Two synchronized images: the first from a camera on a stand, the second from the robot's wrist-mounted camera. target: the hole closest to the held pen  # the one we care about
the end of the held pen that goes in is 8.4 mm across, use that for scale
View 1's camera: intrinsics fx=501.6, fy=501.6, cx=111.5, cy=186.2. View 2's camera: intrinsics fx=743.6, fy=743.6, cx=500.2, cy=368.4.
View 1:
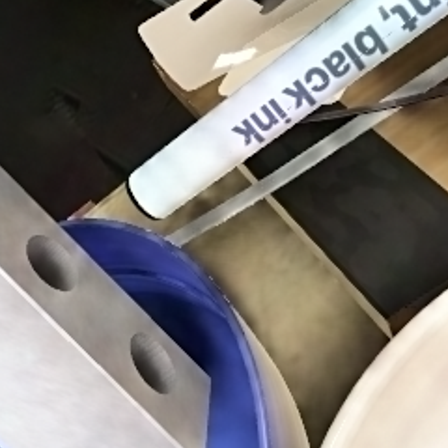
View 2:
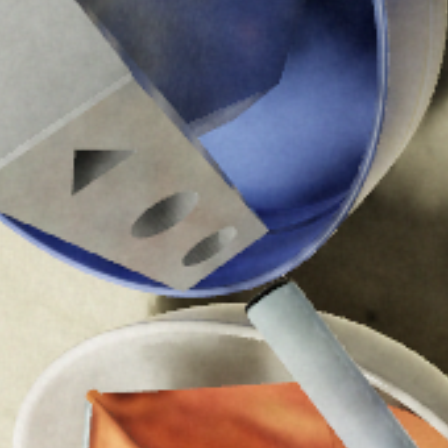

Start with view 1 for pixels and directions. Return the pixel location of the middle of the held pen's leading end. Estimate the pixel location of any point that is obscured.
[141, 200]
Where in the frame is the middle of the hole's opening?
[53, 262]
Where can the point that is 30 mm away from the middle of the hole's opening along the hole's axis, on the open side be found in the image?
[192, 138]
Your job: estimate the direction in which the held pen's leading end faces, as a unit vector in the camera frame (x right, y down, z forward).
[-0.71, 0.57, 0.41]
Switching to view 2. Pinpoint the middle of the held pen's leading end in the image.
[266, 292]
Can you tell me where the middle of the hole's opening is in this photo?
[165, 215]
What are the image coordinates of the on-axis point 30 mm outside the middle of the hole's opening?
[297, 382]
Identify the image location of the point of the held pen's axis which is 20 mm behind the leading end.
[348, 402]
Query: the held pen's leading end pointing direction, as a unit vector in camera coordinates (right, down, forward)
[-0.58, -0.81, -0.11]
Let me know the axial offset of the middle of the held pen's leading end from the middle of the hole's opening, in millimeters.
16.6 mm
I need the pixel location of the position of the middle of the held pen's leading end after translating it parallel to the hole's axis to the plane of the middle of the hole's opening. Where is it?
[195, 201]
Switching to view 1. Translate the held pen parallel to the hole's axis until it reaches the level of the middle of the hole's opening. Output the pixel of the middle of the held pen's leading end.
[72, 260]
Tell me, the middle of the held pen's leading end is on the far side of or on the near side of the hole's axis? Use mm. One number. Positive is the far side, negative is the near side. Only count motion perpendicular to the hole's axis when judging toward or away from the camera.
4.5
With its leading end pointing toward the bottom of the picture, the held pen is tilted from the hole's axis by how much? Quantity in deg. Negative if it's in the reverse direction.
-4
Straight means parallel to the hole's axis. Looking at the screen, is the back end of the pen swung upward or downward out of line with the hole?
downward
